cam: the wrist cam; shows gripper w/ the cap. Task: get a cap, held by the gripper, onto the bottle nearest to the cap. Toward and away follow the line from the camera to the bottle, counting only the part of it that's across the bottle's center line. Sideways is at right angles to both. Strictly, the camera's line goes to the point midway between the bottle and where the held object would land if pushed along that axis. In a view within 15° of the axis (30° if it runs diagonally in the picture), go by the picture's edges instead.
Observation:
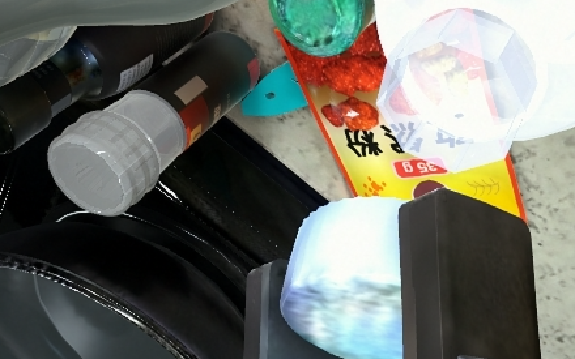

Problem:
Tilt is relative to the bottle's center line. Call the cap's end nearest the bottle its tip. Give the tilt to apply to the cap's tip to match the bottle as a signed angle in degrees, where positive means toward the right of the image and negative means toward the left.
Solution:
+16°
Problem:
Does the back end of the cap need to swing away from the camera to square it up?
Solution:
No
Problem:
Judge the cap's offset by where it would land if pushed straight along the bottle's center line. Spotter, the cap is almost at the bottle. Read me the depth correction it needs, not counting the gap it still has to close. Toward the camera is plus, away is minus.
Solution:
+13.5 mm
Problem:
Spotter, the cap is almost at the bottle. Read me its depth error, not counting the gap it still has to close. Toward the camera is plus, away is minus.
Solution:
-13.5 mm
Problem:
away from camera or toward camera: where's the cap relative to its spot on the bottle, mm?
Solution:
away from camera, 13.5 mm
